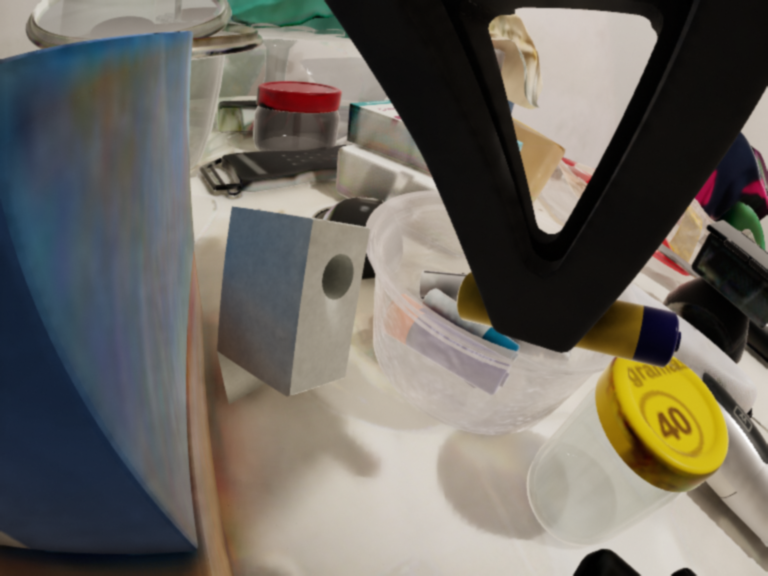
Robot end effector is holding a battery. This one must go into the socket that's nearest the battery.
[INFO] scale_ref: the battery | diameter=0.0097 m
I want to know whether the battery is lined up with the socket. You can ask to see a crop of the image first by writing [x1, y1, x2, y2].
[220, 100, 610, 490]
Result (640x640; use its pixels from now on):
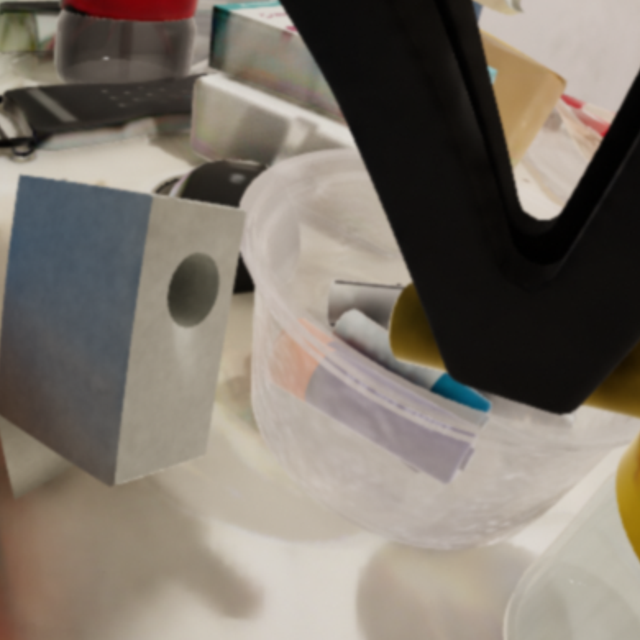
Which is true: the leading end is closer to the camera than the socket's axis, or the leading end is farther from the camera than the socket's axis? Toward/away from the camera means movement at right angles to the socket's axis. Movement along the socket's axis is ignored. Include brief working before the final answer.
Leading end at (403,320), socket at (194,290)
Gap along the axis ≈ 28.1 mm
Pushed straight in, it lands at (222,272)
Its miss has a component of 22.3 px farther from the camera
Scale that way ≈ 4.42 px/mm
Offset = 22.3 / 4.42 = 5.0 mm
Answer: Farther
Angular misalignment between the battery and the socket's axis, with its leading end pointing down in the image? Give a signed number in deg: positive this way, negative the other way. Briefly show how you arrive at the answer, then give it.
Leading end at (403,320)
20 mm back along its center line: (564,355)
If it were straight, that would be at (563,363)
The difference has a component of 8.3 px up in the image
At about 9.09 px/mm, that's 8.3 / 9.09 = 0.9 mm
Its tail end leans asin(0.9 / 20) = 3° that way, so its leading end points down in the image
Answer: 3
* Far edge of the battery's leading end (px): (416,324)
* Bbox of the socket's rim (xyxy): [167, 252, 219, 327]
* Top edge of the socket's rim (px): (204,253)
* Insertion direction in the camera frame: [-0.81, -0.23, 0.53]
